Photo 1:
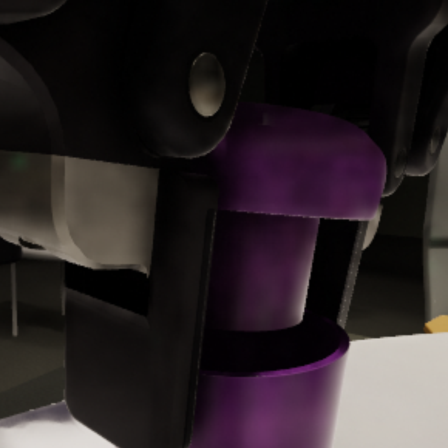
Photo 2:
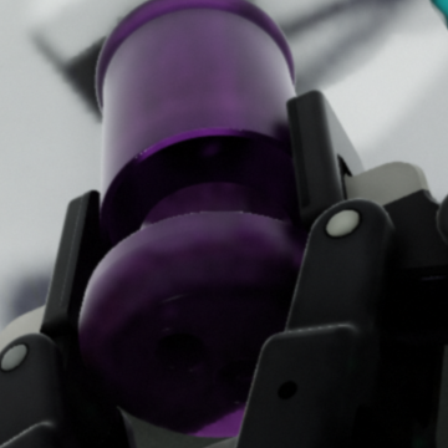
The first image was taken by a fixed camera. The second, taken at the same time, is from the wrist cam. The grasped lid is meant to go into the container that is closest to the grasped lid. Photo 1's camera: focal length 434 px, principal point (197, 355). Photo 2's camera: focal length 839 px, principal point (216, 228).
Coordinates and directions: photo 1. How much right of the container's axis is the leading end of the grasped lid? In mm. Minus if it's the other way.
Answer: -1.1
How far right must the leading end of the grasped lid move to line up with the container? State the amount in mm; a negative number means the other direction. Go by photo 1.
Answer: 1.1
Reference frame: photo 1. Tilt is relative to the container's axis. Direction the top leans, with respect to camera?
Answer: Away from the camera.
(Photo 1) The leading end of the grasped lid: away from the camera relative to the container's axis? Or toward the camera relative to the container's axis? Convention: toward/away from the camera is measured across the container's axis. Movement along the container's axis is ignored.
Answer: away
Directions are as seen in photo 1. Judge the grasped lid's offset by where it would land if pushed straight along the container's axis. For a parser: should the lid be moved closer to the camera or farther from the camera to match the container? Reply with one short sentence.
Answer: It should be moved closer to the camera.
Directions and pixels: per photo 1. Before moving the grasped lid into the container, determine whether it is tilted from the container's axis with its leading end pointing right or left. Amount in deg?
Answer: 4° left
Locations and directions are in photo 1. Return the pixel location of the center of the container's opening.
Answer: (227, 326)
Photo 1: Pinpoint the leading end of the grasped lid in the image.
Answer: (222, 306)
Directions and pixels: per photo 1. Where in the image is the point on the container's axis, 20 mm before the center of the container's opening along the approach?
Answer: (232, 210)
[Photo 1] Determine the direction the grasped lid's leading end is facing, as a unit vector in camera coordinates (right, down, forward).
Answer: [-0.08, 0.93, 0.35]
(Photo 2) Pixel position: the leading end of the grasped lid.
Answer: (217, 244)
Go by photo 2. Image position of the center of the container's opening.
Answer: (214, 224)
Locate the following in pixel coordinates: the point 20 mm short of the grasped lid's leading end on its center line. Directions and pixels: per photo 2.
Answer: (219, 323)
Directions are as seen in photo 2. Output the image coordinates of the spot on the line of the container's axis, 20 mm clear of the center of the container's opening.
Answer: (224, 299)
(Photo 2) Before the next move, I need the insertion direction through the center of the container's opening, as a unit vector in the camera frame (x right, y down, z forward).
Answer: [-0.09, -0.64, 0.76]
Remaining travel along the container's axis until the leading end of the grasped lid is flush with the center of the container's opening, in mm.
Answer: 3.1 mm
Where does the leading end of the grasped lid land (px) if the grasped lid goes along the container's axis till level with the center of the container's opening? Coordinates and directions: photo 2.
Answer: (215, 233)
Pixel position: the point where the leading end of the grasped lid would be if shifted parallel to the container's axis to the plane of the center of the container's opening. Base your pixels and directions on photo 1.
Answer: (221, 322)
